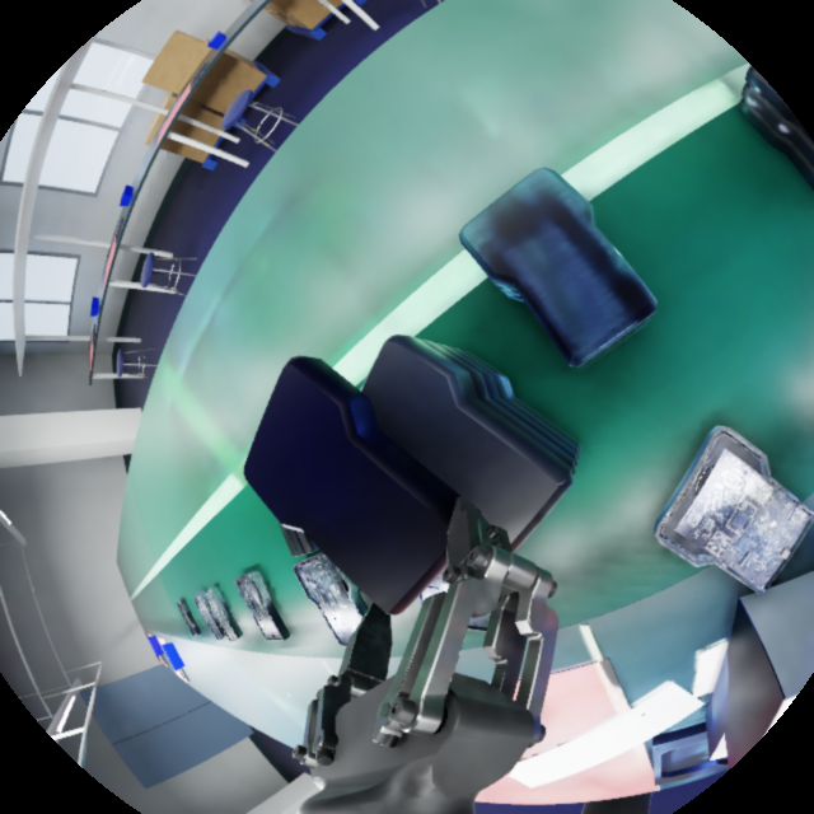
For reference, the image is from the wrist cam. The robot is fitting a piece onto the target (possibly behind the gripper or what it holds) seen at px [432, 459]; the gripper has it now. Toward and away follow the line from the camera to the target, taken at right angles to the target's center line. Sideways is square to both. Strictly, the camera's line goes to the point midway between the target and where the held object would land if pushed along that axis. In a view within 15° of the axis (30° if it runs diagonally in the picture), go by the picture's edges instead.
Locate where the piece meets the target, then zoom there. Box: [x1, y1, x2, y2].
[220, 230, 670, 680]
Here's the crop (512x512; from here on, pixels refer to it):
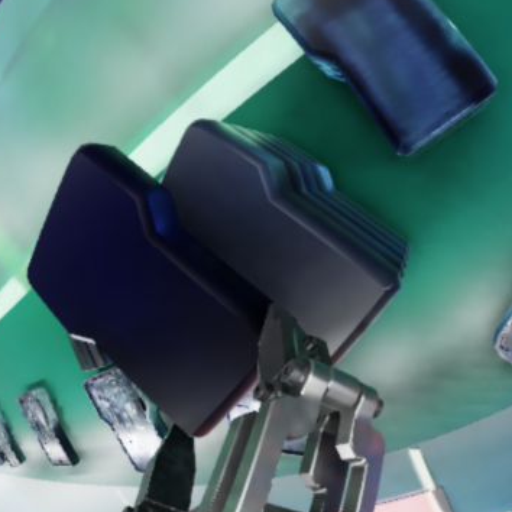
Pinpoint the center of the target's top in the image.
(241, 260)
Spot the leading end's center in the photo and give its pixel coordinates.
(150, 289)
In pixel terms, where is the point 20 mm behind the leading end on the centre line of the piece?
(126, 298)
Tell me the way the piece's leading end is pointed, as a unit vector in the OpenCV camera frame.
[0.45, -0.02, 0.89]
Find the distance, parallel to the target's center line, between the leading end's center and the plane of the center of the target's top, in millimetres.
26.1 mm
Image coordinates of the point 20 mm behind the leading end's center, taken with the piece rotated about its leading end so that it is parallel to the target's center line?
(123, 298)
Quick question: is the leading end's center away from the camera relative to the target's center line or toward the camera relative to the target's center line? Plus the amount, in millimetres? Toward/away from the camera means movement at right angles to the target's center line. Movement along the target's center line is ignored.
Away, 42.8 mm
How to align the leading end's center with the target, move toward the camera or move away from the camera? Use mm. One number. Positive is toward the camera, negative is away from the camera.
42.8
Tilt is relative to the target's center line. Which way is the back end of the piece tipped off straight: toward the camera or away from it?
The back end is tipped toward the camera.
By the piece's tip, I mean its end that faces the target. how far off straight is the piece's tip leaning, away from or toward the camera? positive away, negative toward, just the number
+5°
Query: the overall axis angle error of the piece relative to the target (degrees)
5°
